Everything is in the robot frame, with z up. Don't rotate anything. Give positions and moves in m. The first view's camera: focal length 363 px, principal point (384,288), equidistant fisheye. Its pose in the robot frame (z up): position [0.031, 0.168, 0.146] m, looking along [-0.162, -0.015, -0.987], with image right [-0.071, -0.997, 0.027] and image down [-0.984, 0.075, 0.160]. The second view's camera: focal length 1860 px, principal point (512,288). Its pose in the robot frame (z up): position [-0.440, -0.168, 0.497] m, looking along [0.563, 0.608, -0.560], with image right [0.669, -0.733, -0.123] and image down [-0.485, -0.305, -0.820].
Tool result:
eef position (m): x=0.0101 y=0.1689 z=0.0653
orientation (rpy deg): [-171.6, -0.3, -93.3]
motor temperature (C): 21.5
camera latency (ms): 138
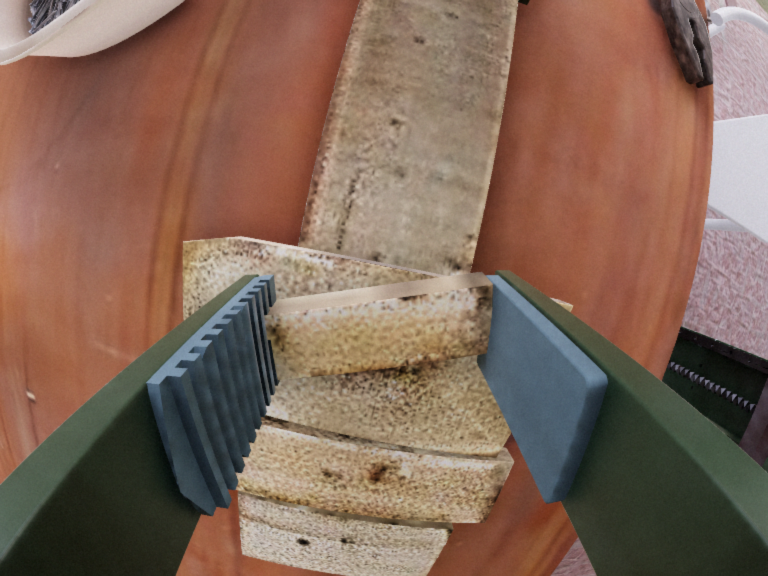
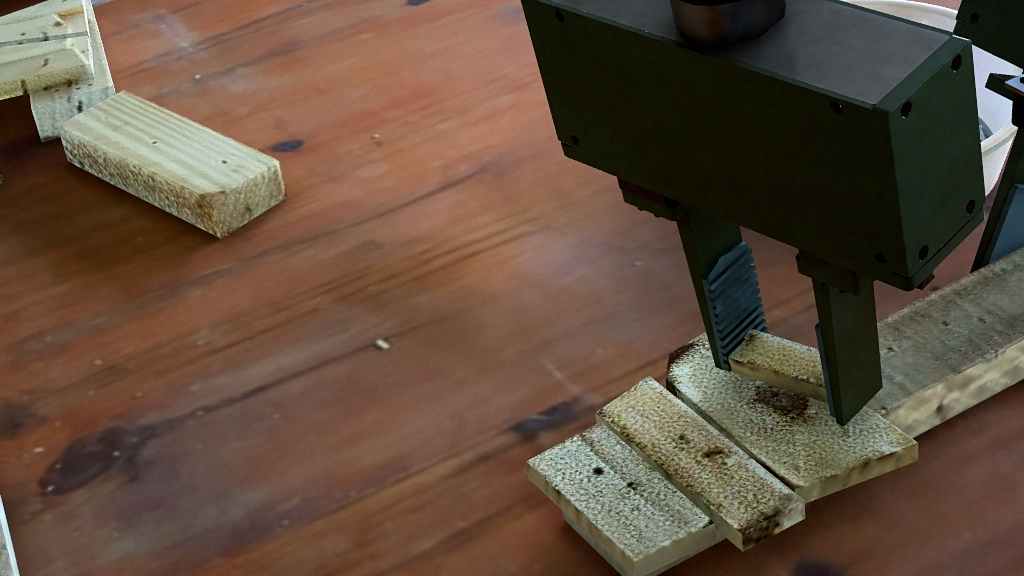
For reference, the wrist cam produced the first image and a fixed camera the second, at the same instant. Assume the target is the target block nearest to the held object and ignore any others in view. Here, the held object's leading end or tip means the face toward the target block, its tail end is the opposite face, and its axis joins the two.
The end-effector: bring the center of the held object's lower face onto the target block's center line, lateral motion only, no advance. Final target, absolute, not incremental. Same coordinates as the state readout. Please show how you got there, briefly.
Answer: Now at x=0.0101 y=0.1689 z=0.0653
Move by x=-0.0107 y=0.0045 z=0.0000
x: 0.0101 - 0.0107 = -0.0006
y: 0.1689 + 0.0045 = 0.1734
z: 0.0653 + 0.0000 = 0.0653
Final answer: x=-0.0006 y=0.1734 z=0.0653
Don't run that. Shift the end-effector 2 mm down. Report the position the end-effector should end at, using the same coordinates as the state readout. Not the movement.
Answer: x=0.0101 y=0.1689 z=0.0633
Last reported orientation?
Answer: [-171.6, -0.3, -93.3]
